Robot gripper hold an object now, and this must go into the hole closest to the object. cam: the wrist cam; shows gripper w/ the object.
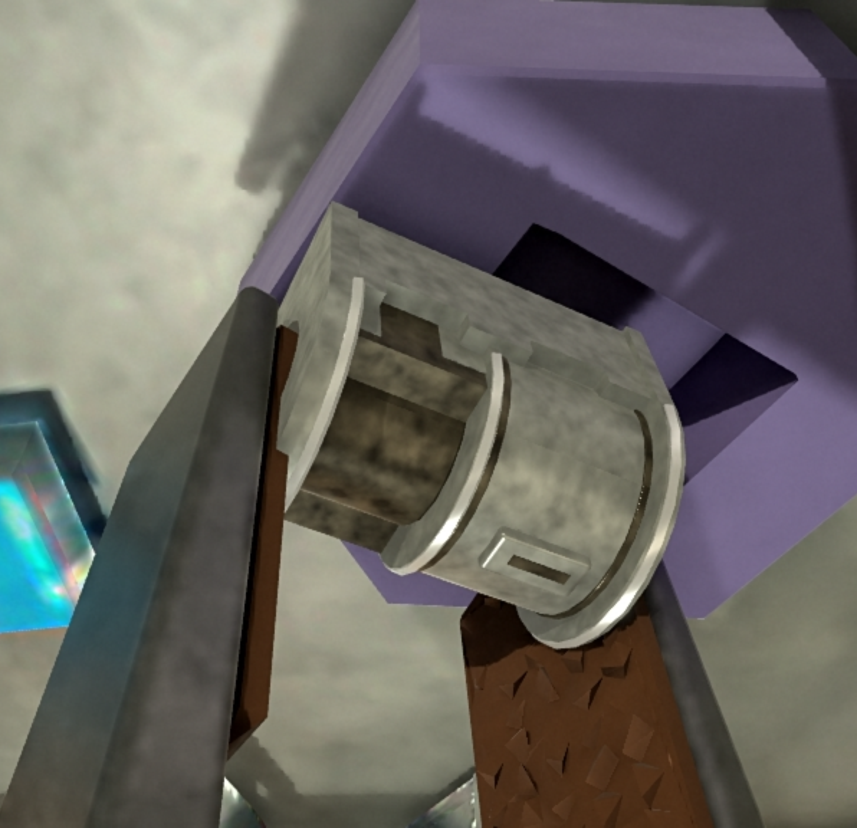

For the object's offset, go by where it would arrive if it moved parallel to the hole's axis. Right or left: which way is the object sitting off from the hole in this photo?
left
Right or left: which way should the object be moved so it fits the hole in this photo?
right
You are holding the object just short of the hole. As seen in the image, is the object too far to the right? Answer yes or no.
No
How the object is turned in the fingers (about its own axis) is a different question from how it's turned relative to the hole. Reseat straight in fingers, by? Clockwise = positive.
+7°
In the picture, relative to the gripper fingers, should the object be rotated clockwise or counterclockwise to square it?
It should be rotated clockwise.
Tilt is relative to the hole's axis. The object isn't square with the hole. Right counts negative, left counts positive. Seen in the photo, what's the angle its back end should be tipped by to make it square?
4°
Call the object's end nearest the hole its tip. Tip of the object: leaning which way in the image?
Left
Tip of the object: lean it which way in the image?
Right
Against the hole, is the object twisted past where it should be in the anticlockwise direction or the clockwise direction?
anticlockwise
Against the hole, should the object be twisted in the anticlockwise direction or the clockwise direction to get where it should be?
clockwise
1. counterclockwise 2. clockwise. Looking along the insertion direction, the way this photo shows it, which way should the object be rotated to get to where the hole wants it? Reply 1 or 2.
2
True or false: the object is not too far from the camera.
True
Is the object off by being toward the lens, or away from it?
Toward the lens, 10 mm.
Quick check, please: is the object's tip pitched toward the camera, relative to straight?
No
